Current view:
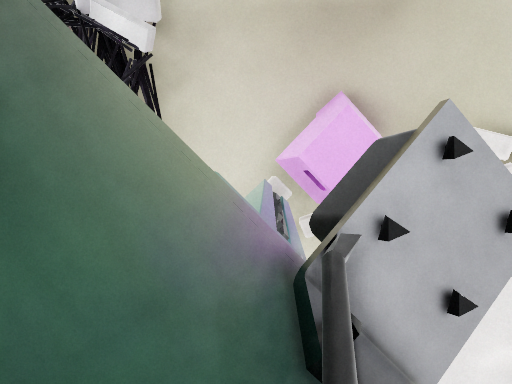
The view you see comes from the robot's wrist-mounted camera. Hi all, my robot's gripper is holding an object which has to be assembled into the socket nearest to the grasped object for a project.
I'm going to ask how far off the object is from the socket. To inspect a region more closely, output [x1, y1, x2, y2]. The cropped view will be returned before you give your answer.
[250, 110, 350, 210]
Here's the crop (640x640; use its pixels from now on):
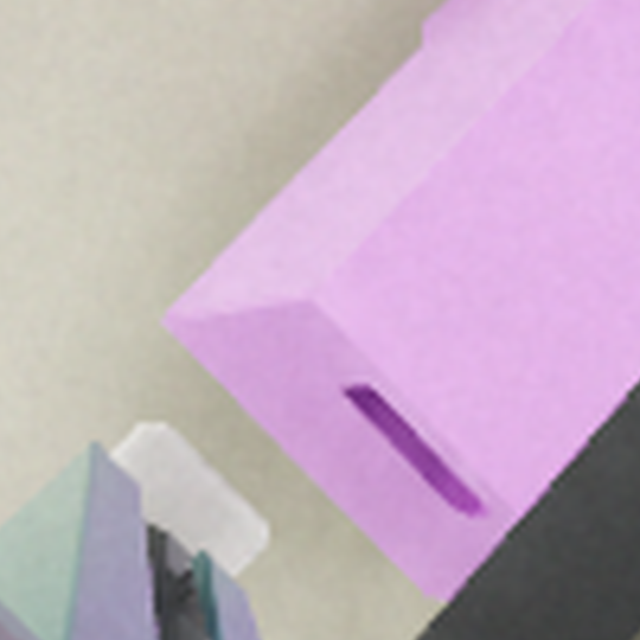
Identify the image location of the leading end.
(212, 474)
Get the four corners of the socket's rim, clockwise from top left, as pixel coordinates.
(336, 387), (371, 385), (497, 518), (458, 514)
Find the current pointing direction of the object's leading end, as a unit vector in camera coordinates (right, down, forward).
[0.69, -0.72, 0.05]
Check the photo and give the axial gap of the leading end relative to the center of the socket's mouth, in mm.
7.7 mm
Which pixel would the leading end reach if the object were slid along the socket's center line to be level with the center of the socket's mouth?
(293, 388)
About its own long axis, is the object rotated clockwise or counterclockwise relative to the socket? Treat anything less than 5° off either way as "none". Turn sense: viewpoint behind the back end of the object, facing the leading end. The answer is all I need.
none
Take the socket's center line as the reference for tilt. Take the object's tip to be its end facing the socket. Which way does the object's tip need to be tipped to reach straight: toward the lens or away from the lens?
Away from the lens, by 4°.
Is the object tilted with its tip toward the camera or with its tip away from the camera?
It's tilted 4° with its tip toward the camera.
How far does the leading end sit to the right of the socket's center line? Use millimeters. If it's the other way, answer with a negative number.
-8.2
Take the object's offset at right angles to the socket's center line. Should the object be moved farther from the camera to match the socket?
No
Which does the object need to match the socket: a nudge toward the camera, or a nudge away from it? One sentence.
It needs a nudge toward the camera.
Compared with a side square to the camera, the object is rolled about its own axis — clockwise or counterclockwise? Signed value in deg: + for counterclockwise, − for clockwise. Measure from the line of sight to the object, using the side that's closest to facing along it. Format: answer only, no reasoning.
-10
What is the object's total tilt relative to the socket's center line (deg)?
4°
